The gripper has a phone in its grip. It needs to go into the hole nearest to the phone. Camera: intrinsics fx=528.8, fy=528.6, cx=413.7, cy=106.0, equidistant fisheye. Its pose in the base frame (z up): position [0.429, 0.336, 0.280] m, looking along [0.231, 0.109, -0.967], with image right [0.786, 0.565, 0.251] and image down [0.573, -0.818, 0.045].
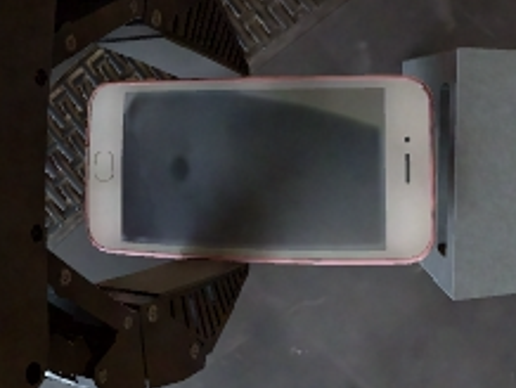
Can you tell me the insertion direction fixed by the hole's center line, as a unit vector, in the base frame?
[0.82, 0.57, 0.00]
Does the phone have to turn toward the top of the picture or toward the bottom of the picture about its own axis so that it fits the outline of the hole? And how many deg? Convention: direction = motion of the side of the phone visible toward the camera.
Down, 10°
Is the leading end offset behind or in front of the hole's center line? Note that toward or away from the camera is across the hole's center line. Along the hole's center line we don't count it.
In front
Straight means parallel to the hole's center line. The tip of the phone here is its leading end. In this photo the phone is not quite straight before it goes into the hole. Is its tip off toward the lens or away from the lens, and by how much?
Toward the lens, 12°
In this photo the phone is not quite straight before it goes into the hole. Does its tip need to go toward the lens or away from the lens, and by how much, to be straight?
Away from the lens, 12°
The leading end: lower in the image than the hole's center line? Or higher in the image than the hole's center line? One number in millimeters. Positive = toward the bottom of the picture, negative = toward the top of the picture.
-1
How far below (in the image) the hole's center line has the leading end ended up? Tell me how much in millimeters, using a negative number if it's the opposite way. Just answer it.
-1
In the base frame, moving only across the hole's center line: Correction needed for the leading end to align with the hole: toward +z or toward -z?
-z
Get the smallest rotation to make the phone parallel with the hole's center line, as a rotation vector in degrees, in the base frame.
[-7, 10, -1]
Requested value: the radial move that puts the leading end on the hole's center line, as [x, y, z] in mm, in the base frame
[2.5, -3.6, -19.0]
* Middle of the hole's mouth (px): (443, 171)
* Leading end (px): (434, 168)
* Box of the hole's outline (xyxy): [436, 83, 449, 259]
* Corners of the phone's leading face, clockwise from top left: (433, 88), (437, 248), (434, 245), (431, 93)
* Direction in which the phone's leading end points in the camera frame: [1.00, -0.01, 0.05]
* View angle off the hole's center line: 72°
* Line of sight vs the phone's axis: 85°
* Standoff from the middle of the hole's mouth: 9 mm
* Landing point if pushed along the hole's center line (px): (458, 167)
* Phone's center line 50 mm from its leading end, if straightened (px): (297, 170)
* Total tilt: 12°
